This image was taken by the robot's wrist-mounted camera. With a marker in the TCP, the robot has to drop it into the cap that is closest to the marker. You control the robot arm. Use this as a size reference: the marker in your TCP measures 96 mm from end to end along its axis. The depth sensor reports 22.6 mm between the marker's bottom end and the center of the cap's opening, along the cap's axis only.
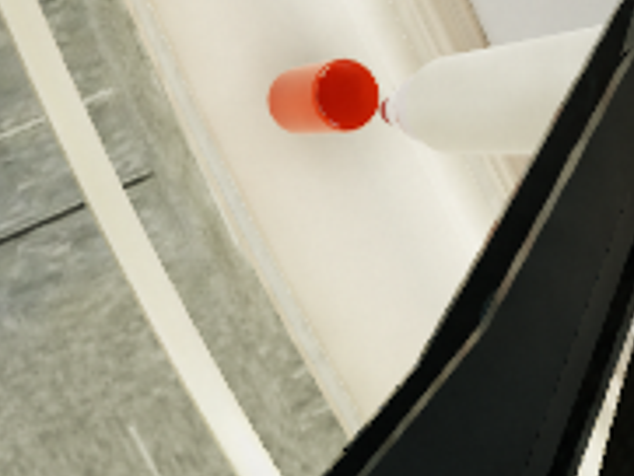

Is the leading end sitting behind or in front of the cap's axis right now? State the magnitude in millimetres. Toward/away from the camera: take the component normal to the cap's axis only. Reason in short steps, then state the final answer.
Leading end at [385, 111], cap at [346, 95]
Gap along the axis ≈ 22.6 mm
Pushed straight in, it lands at [325, 116]
Its miss has a component of 23.6 px toward the viewer
Scale that way ≈ 6.55 px/mm
Offset = 23.6 / 6.55 = 3.6 mm
Answer: In front, 3.6 mm

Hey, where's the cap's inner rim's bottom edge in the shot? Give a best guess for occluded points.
[350, 126]

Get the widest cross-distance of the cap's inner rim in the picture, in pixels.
63 px

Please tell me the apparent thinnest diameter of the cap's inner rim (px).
58 px

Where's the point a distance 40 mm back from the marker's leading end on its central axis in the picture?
[532, 97]

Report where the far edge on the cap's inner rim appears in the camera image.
[375, 92]

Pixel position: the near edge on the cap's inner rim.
[317, 97]

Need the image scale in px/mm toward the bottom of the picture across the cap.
7.0
